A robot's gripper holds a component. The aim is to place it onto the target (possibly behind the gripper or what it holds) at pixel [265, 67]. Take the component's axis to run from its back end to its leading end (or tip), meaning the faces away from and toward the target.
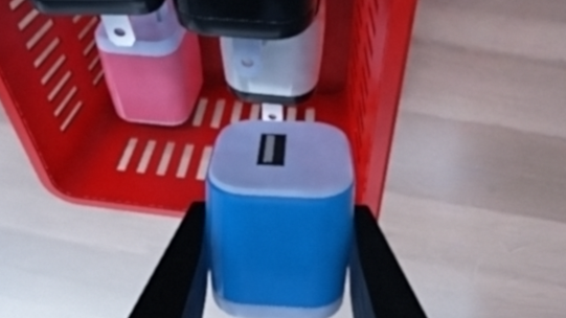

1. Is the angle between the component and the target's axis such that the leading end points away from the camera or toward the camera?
Away
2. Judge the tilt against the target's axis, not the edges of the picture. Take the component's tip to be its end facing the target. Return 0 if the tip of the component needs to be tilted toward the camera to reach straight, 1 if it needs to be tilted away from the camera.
0
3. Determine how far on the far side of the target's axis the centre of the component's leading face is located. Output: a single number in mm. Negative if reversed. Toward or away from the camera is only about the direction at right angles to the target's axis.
2
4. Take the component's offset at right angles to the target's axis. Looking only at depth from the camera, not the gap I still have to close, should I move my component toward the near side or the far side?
Toward the near side.
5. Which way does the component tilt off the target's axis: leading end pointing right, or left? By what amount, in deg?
Left, 3°
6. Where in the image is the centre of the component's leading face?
(282, 177)
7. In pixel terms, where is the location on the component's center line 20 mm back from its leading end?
(279, 229)
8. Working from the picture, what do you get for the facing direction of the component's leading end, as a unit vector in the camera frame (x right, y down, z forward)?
[0.08, -0.47, 0.88]
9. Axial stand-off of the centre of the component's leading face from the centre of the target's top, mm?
36 mm
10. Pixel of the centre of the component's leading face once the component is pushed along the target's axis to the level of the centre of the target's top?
(301, 80)
